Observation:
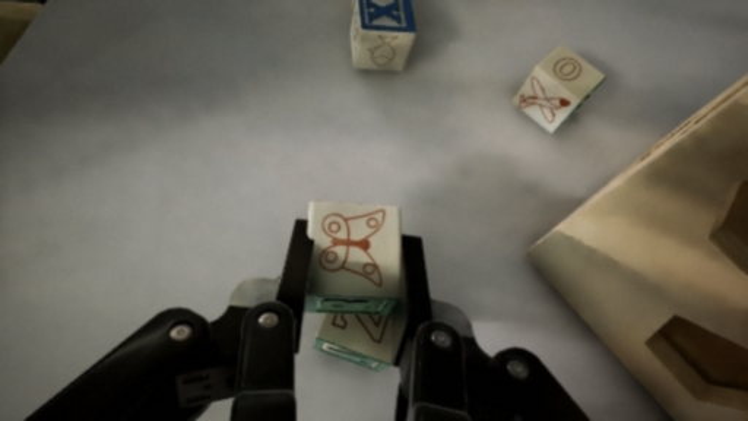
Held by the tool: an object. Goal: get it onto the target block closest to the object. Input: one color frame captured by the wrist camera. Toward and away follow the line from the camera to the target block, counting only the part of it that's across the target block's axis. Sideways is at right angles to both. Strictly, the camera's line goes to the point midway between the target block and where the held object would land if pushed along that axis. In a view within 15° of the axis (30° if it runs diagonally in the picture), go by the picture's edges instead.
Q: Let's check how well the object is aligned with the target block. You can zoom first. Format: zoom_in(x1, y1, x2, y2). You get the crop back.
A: zoom_in(220, 80, 530, 390)
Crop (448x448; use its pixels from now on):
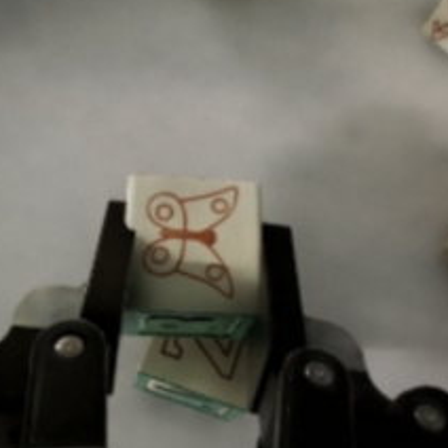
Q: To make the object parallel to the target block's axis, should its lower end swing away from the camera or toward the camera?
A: toward
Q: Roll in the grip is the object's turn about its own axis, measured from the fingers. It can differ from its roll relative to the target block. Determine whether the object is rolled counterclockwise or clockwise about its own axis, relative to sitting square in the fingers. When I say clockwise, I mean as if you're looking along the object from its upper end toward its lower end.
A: counterclockwise
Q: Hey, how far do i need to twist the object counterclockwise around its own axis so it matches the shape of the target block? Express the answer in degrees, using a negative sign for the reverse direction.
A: -18
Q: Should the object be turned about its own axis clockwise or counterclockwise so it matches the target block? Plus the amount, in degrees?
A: clockwise, 18°
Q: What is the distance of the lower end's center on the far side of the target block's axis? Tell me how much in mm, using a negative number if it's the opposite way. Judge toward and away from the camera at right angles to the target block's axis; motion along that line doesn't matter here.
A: 8.5
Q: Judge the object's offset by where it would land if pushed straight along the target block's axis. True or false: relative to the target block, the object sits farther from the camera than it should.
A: True
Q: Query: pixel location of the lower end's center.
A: (183, 278)
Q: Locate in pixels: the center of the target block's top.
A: (211, 333)
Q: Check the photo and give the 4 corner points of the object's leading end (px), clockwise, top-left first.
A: (128, 219), (239, 225), (240, 340), (120, 337)
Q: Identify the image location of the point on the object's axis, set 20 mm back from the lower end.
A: (191, 255)
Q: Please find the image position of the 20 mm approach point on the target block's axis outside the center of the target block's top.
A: (223, 314)
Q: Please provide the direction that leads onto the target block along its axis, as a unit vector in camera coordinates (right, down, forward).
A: [-0.15, 0.43, 0.89]
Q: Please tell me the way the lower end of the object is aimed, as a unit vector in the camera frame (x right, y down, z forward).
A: [-0.15, 0.39, 0.91]
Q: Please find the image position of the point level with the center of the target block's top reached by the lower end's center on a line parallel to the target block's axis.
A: (181, 284)
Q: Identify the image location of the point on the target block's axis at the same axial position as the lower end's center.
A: (214, 328)
